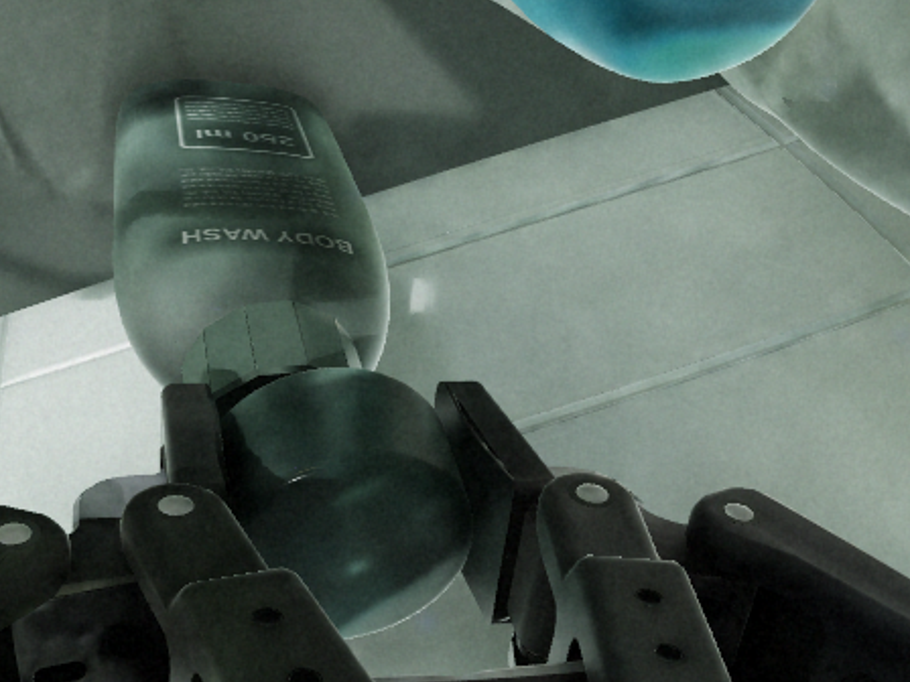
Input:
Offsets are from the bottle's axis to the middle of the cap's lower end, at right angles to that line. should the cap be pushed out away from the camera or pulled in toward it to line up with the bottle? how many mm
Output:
pushed out away from the camera, 7.9 mm

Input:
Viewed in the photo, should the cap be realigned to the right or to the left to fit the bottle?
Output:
Left

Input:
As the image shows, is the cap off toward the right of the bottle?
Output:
Yes
